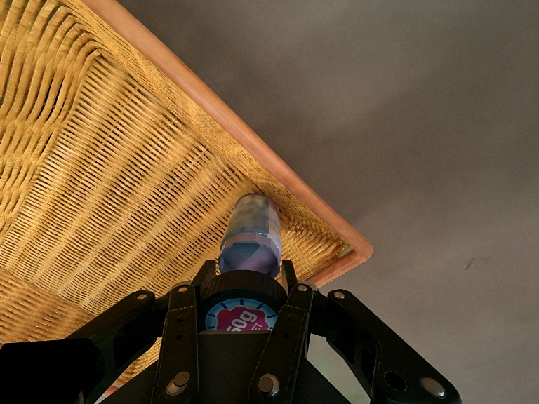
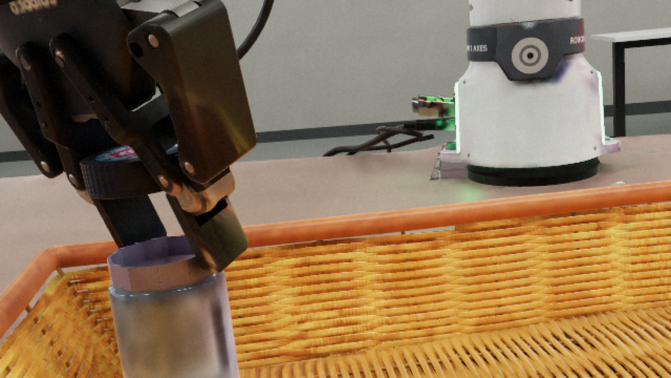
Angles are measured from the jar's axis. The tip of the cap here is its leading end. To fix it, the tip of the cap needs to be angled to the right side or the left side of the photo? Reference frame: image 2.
It needs to be angled to the left side.
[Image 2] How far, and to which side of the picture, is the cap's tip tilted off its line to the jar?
3° to the right
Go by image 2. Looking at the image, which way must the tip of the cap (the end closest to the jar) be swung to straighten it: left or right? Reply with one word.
left
